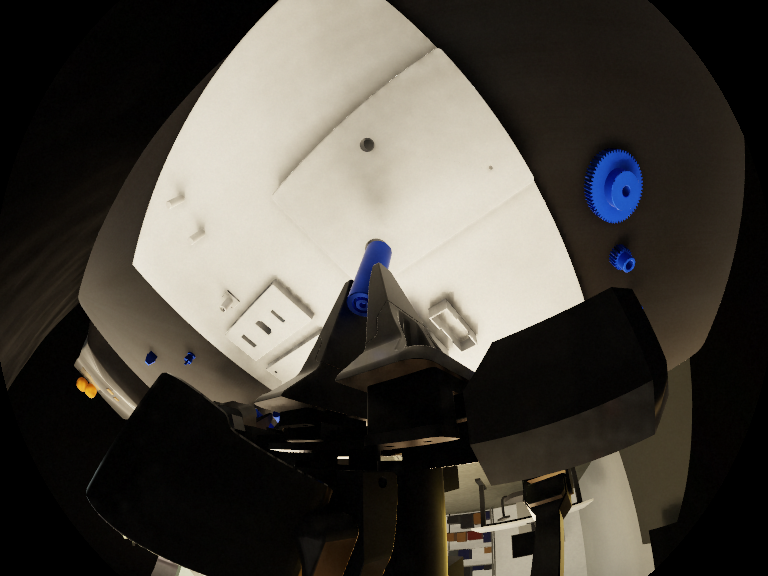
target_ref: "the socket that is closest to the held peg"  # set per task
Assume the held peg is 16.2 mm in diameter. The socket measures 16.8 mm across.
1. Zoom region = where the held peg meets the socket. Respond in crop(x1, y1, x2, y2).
crop(320, 180, 470, 330)
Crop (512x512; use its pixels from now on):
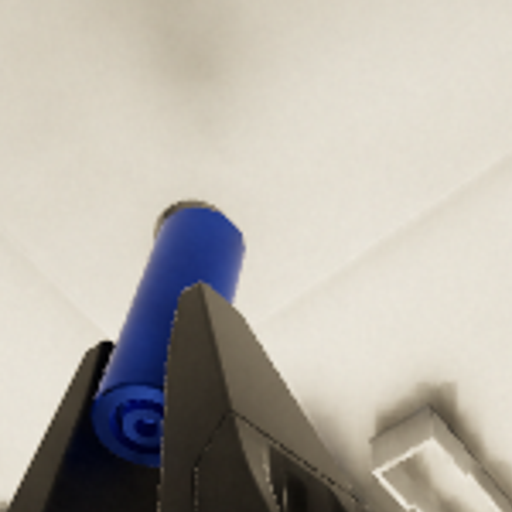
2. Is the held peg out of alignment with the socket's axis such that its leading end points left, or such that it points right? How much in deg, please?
1° right
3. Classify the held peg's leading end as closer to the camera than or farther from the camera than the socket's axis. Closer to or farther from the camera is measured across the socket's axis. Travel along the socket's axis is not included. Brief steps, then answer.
Leading end at (201, 245), socket at (193, 237)
Gap along the axis ≈ 22.8 mm
Pushed straight in, it lands at (214, 196)
Its miss has a component of 44.7 px closer to the camera
Scale that way ≈ 4.41 px/mm
Offset = 44.7 / 4.41 = 10.1 mm
Answer: closer
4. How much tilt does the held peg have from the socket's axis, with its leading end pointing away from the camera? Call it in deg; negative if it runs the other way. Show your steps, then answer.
If it were straight, the held peg would be seen about 27° from end-on
It's seen about 33° from end-on
Its tail end leans 33 - 27 = 6° farther from the camera, so its leading end points closer to the camera
Answer: -6
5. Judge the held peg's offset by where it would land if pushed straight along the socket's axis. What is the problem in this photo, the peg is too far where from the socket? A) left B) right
B
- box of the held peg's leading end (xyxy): [157, 206, 245, 282]
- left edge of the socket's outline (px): (154, 226)
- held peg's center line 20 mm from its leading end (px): (181, 309)
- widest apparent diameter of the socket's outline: 80 px
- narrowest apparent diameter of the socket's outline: 72 px
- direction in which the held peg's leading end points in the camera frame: [0.14, -0.63, 0.76]
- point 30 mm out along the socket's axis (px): (173, 308)
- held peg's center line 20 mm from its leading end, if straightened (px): (187, 298)
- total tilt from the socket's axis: 6°
